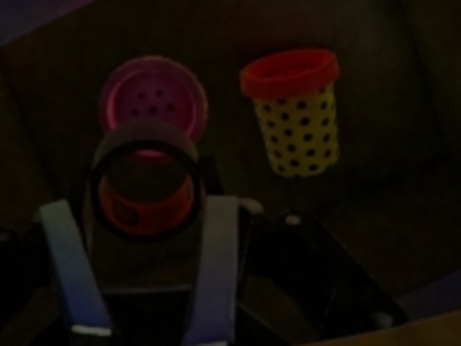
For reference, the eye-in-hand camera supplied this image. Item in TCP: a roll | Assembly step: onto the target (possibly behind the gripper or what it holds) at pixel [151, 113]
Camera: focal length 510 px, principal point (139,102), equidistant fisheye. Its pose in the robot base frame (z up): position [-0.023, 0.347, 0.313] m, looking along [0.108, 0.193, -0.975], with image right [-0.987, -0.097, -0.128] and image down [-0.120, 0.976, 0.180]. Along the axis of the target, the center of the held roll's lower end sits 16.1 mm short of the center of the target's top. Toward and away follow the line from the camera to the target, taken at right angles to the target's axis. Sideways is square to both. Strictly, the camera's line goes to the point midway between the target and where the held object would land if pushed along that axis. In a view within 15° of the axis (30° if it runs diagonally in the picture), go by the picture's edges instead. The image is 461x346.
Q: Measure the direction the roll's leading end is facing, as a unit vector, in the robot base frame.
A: [0.13, -0.10, -0.99]
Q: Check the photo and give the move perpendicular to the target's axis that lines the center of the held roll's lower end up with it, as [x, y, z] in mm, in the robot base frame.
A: [1.8, -20.5, 0.0]
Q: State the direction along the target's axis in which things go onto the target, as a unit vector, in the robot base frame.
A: [0.00, 0.00, -1.00]
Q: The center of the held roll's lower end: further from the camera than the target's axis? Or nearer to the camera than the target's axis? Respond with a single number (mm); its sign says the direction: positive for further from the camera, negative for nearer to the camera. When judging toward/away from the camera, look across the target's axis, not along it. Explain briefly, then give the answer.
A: Leading end at (146,167), target at (151,113)
Gap along the axis ≈ 16.1 mm
Pushed straight on, it lands at (150,156)
Its miss has a component of 39.7 px further from the camera
Scale that way ≈ 2.09 px/mm
Offset = 39.7 / 2.09 = 19.0 mm
Final answer: 19.0
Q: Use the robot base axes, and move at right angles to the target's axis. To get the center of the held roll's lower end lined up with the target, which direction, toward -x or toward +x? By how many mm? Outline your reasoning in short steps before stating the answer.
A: Move to the right ≈ -7.9 mm, along [-0.95, 0.30, 0.00]
Move further from the camera ≈ -19.0 mm, along [0.30, 0.95, 0.00]
x: -7.9 × -0.95 + -19.0 × 0.3 = 1.8 mm
Final answer: +x, 1.8 mm
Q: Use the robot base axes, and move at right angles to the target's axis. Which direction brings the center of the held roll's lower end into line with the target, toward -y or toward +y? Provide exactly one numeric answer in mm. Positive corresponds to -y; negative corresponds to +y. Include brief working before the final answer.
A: Move to the right ≈ -7.9 mm, along [-0.95, 0.30, 0.00]
Move further from the camera ≈ -19.0 mm, along [0.30, 0.95, 0.00]
y: -7.9 × 0.3 + -19.0 × 0.95 = -20.4 mm
Final answer: 20.4
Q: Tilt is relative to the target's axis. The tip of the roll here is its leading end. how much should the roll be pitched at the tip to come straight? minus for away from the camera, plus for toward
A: -3°
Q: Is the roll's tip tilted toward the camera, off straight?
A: Yes.
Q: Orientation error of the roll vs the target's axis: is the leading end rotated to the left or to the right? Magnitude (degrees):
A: Left, 9°
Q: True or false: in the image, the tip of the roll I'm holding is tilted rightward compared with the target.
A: False
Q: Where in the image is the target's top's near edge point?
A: (172,63)
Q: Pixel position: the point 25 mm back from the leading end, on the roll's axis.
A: (146,193)
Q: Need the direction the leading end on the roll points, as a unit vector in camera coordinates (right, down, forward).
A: [0.01, -0.29, 0.96]
